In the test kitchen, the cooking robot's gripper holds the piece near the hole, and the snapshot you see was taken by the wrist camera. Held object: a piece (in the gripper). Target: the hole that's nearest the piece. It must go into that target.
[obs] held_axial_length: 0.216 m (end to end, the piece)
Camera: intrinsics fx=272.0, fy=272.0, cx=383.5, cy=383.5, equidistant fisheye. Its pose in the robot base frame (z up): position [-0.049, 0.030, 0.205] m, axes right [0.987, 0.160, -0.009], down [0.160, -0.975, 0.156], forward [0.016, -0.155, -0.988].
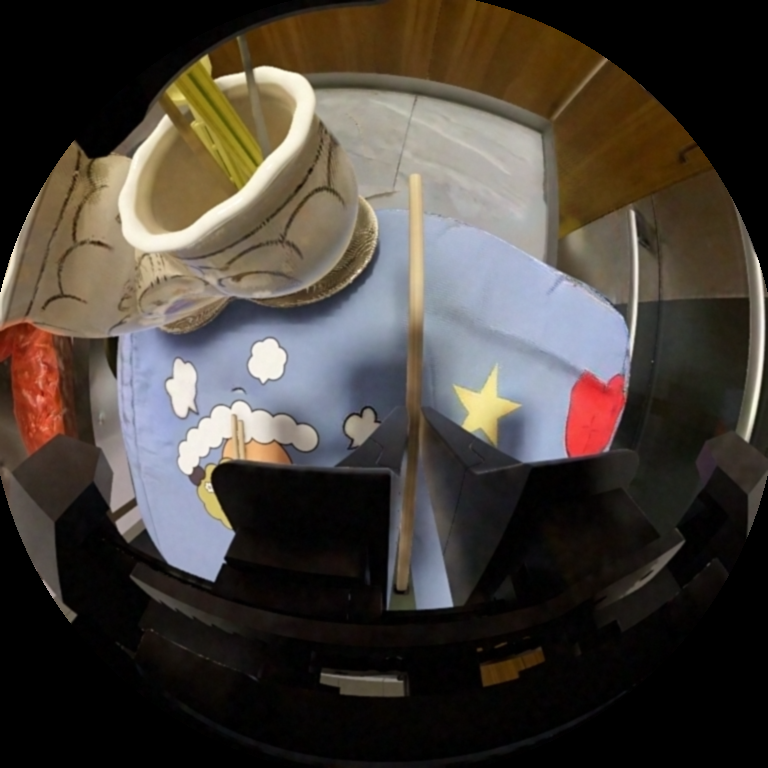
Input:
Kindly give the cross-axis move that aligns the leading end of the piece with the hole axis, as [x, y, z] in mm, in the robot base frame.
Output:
[-0.2, 0.0, 0.7]
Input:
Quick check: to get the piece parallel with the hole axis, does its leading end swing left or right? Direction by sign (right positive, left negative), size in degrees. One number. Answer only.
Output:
-4
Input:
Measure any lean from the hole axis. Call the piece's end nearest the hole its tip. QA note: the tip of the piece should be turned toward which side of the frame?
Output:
Left
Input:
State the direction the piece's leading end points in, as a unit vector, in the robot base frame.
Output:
[0.16, -0.98, -0.14]
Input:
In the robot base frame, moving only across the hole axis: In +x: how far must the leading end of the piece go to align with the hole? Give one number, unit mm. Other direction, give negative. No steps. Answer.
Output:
-0.2
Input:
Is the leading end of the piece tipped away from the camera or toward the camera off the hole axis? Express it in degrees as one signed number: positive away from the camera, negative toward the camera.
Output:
+9
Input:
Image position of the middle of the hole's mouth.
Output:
[401, 589]
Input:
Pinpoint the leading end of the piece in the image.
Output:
[401, 587]
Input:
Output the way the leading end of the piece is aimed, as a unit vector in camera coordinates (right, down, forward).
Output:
[0.00, 0.96, 0.29]
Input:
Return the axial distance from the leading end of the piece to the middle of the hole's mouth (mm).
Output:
1.5 mm
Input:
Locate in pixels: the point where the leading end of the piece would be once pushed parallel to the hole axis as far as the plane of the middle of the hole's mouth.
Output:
[401, 588]
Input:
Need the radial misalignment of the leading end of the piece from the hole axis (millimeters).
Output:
0.7 mm
